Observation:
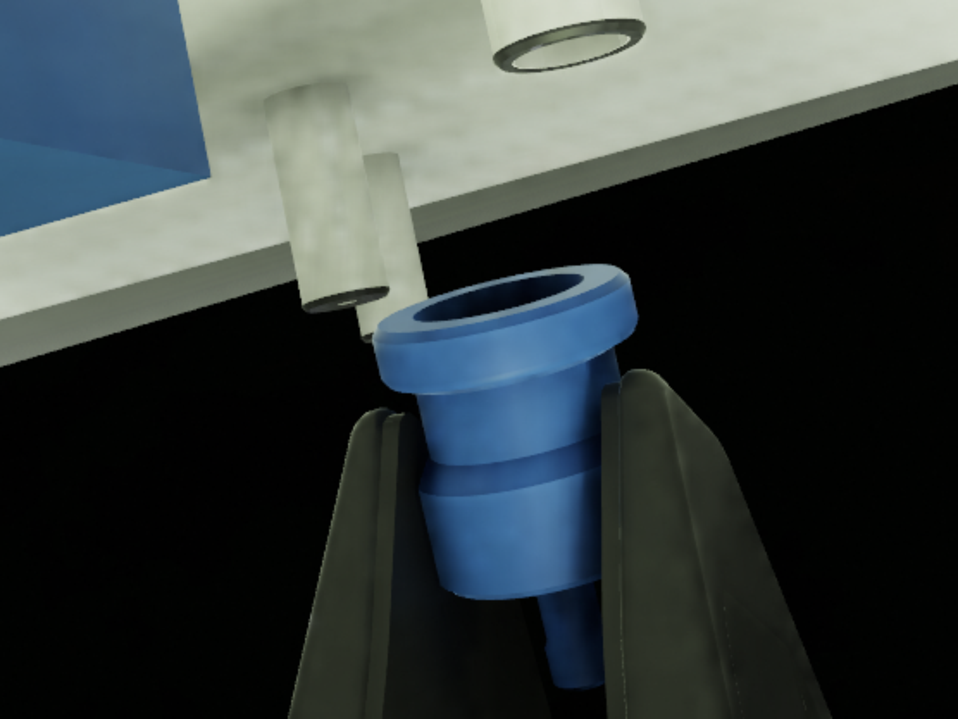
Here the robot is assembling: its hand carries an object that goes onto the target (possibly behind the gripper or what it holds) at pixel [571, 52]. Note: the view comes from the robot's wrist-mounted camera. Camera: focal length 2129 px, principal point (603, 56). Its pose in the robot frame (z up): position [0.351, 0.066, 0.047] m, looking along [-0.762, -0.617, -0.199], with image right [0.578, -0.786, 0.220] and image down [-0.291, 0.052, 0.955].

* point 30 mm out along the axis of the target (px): (698, 615)
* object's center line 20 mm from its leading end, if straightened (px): (576, 662)

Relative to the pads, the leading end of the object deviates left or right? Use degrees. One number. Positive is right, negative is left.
0

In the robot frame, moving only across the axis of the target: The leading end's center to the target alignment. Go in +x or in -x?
+x

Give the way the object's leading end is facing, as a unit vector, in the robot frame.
[0.20, 0.16, -0.97]

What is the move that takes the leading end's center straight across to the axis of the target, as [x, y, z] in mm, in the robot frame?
[9.2, -1.6, 0.0]

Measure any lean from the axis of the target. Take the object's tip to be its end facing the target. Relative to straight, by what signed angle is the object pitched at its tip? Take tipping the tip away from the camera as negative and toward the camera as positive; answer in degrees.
+15°

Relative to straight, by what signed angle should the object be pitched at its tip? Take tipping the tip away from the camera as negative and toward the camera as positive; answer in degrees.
-15°
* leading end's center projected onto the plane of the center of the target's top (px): (456, 101)
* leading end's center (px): (498, 297)

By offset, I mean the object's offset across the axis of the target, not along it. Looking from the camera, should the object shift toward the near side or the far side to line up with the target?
Near side

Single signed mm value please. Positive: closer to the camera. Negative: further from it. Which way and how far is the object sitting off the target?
-6.5
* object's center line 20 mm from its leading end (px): (577, 642)

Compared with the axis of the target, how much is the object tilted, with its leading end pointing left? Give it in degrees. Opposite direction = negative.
0
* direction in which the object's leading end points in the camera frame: [-0.22, -0.97, -0.06]

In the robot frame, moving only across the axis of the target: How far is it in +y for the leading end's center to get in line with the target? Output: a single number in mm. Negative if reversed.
-1.6
